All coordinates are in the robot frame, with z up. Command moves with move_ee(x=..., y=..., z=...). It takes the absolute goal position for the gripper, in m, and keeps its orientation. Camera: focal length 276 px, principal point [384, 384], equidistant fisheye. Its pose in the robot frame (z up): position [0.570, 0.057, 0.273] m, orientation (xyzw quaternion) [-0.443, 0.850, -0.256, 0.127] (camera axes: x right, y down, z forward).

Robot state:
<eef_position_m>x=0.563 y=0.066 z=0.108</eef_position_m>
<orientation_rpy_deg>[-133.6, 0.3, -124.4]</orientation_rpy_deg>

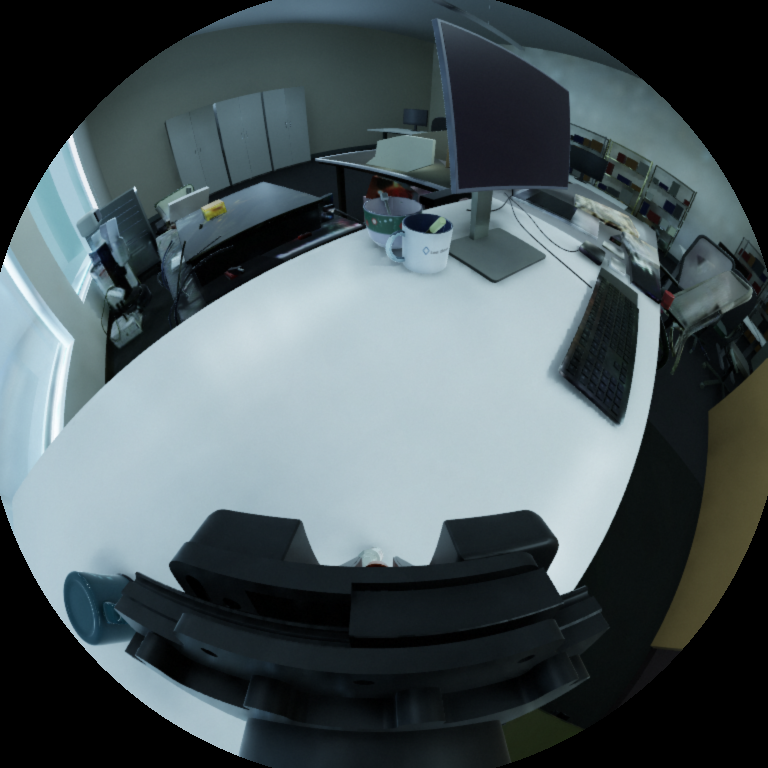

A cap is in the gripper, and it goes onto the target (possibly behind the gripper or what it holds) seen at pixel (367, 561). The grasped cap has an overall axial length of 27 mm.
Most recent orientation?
[-133.6, 0.3, -124.4]

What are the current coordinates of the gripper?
x=0.563 y=0.066 z=0.108
